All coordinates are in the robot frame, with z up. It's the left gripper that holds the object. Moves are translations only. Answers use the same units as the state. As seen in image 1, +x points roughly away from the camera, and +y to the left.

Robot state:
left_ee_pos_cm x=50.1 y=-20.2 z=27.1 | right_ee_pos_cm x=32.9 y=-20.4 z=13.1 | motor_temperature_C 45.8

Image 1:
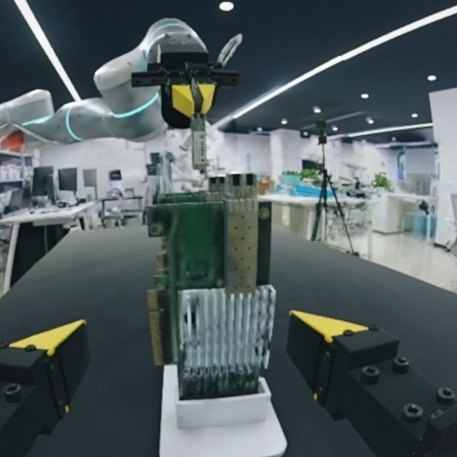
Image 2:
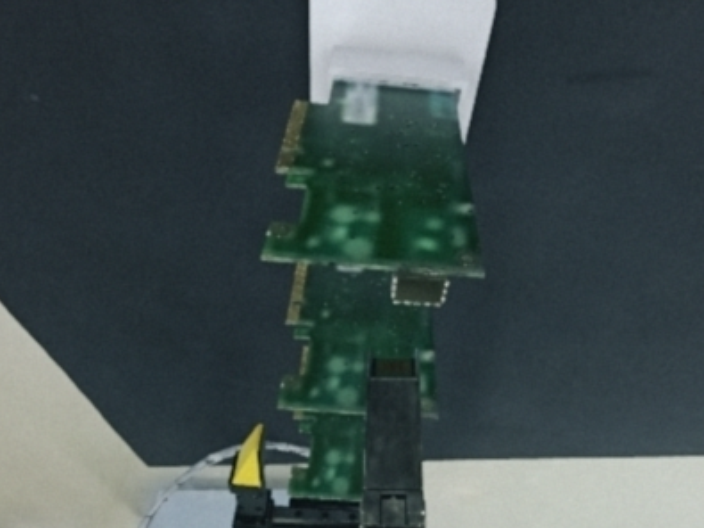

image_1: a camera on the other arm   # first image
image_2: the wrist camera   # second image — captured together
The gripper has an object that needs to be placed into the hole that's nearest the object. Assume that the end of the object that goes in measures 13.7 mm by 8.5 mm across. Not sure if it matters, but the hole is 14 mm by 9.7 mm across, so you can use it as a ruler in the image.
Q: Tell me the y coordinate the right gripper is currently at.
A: -20.4

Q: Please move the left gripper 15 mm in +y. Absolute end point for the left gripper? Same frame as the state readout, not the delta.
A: x=50.1 y=-18.7 z=27.1
